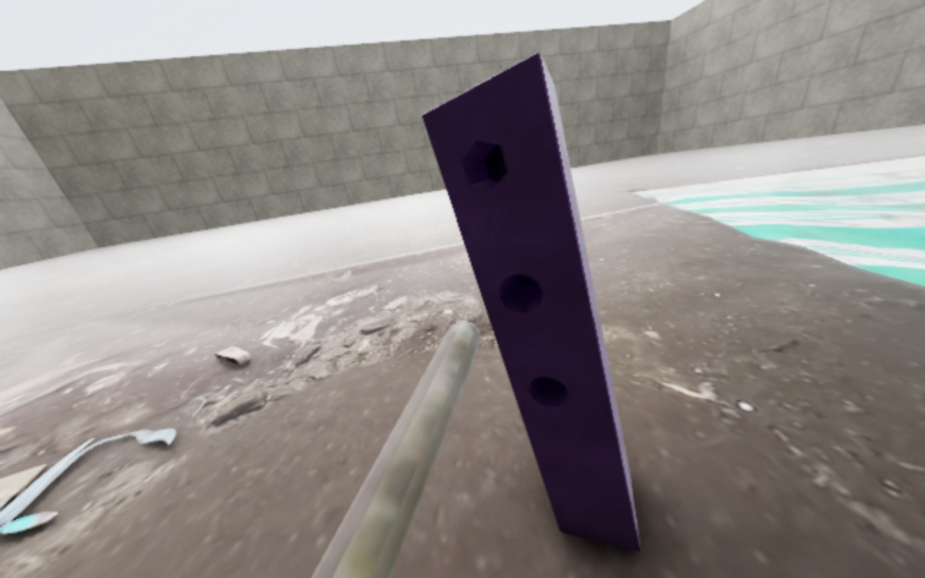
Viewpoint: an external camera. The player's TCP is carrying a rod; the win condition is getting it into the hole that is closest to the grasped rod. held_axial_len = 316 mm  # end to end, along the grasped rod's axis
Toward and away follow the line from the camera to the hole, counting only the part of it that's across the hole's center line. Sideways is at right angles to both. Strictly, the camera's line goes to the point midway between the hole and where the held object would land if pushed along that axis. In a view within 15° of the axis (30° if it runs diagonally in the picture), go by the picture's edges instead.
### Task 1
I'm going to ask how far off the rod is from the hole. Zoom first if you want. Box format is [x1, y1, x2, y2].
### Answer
[410, 220, 570, 380]
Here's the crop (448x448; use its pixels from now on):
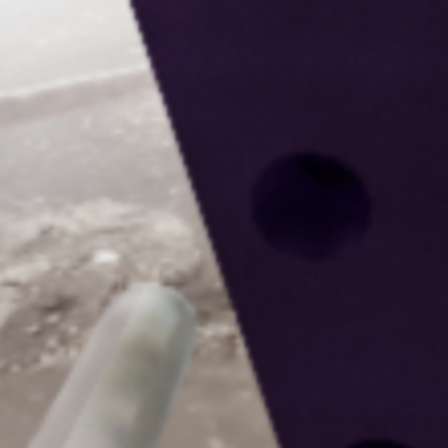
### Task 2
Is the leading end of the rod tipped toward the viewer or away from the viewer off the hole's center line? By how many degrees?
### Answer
3° toward
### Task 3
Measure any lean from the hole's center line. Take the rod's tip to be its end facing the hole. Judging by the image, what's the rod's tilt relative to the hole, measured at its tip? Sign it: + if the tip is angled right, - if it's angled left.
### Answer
-6°
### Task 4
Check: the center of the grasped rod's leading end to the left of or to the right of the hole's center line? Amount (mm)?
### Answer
7.3 mm left
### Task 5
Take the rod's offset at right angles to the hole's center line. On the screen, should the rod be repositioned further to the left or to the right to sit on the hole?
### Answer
It should be repositioned further to the right.
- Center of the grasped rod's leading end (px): (159, 308)
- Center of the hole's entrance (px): (309, 208)
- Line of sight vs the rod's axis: 42°
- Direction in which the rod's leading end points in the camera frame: [0.28, -0.50, 0.82]
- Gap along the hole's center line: 23.9 mm
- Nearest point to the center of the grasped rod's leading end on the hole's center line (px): (250, 337)
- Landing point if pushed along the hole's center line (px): (238, 189)
